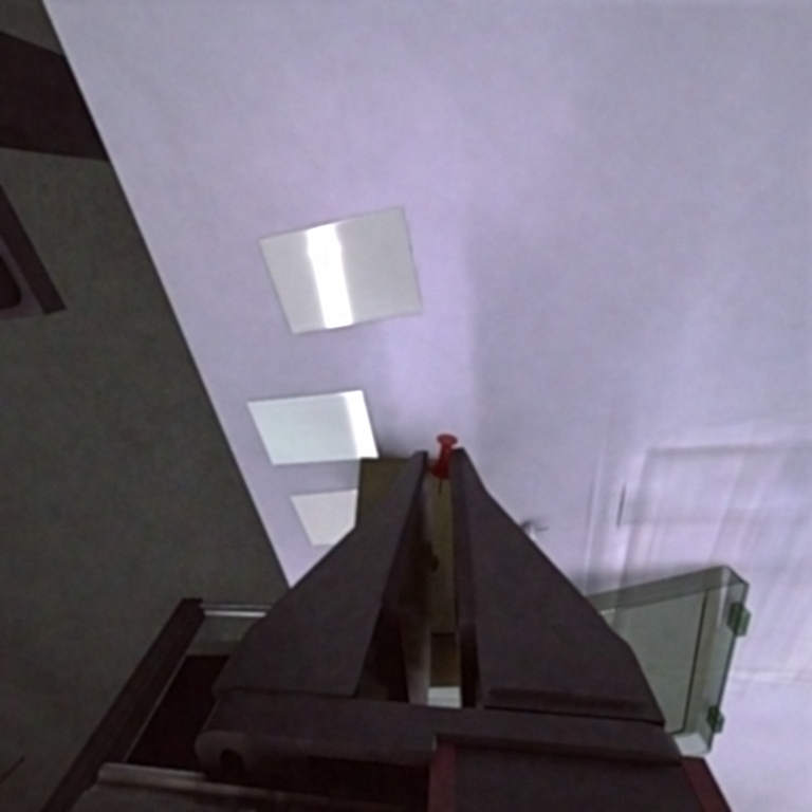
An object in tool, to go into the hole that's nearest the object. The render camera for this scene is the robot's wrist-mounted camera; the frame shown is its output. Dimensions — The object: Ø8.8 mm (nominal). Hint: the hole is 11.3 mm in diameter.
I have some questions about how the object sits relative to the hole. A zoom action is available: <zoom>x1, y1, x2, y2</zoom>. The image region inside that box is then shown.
<zoom>370, 410, 570, 610</zoom>
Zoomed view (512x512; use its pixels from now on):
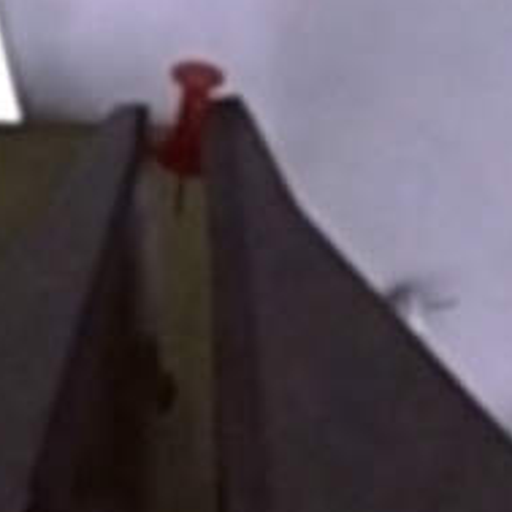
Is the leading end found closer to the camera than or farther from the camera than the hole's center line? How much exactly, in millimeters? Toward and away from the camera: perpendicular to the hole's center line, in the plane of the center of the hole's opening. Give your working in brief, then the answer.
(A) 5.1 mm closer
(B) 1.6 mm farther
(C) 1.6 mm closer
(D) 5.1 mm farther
Leading end at [177, 219], hole at [139, 386]
Gap along the axis ≈ 31.0 mm
Pushed straight in, it lands at [153, 380]
Its miss has a component of 8.7 px farther from the camera
Scale that way ≈ 5.61 px/mm
Offset = 8.7 / 5.61 = 1.6 mm
Answer: B
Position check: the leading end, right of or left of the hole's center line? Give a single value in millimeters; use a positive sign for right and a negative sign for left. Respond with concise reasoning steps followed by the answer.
Leading end at [177, 219], hole at [139, 386]
Gap along the axis ≈ 31.0 mm
Pushed straight in, it lands at [153, 380]
Its miss has a component of 13.7 px right
Scale that way ≈ 6.87 px/mm
Offset = 13.7 / 6.87 = 2.0 mm
Answer: 2.0
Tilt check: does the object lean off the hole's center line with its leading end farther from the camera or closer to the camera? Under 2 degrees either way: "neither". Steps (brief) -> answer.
If it were straight, the object would be seen about 49° from end-on
It's seen about 54° from end-on
Its back end leans 54 - 49 = 5° farther from the camera, so its leading end points closer to the camera
Answer: closer
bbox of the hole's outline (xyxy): [100, 355, 177, 419]
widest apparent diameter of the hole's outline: 78 px
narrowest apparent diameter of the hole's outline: 64 px
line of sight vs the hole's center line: 40 degrees
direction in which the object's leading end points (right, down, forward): [-0.08, 0.91, 0.40]
